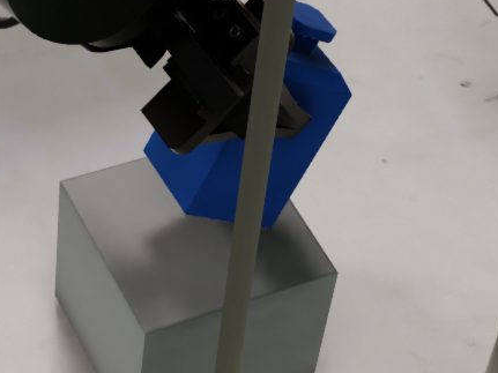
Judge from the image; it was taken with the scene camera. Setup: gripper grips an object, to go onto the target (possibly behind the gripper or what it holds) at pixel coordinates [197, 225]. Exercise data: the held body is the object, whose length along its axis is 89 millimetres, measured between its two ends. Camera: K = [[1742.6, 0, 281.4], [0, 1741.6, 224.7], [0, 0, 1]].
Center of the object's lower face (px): (206, 189)
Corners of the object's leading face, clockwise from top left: (141, 150), (226, 167), (271, 229), (185, 214)
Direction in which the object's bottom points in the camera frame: [-0.48, 0.78, 0.41]
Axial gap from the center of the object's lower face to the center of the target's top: 23.5 mm
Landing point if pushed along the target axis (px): (201, 226)
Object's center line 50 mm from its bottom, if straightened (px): (218, 106)
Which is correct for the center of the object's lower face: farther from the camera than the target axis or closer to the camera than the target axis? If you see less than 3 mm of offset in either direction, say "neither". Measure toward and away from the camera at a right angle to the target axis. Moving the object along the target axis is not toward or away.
neither
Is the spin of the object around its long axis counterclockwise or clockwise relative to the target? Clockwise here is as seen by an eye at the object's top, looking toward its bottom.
Clockwise
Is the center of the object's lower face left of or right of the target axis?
Right
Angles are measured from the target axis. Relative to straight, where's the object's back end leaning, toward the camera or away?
It's leaning away from the camera.
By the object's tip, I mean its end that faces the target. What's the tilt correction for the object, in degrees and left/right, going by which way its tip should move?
20° right
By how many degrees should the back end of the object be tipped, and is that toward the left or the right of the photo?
20°, toward the left.
